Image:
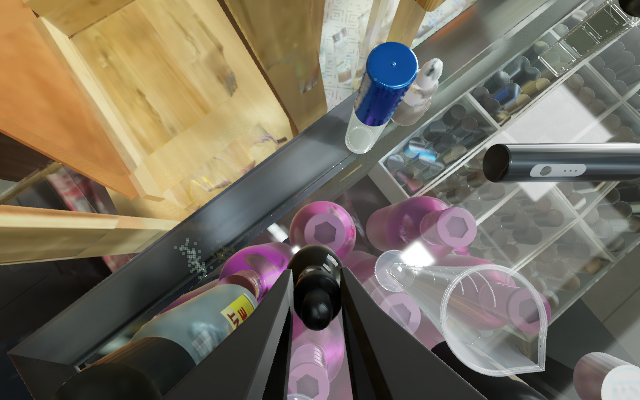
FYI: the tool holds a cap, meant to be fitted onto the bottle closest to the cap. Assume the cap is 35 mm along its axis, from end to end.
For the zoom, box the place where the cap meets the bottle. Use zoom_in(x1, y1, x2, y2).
zoom_in(260, 230, 360, 330)
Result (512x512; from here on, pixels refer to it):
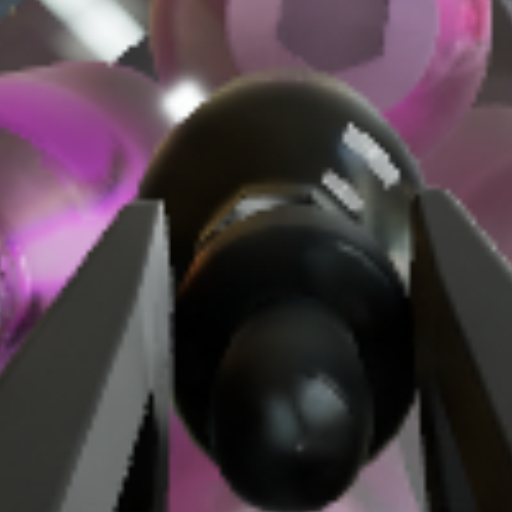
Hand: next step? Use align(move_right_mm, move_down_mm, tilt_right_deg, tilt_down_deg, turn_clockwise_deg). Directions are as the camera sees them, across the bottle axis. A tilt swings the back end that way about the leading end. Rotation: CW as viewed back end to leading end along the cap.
align(-1.5, -3.2, 0, 0, 0)
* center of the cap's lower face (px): x=293, y=322
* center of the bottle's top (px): x=278, y=283
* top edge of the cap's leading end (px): x=293, y=202
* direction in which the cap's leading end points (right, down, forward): [0.00, 0.13, 0.99]
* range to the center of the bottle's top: 12.9 cm
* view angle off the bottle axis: 11°
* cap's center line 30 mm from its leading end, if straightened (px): x=292, y=425
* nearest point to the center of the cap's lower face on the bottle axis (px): x=278, y=287
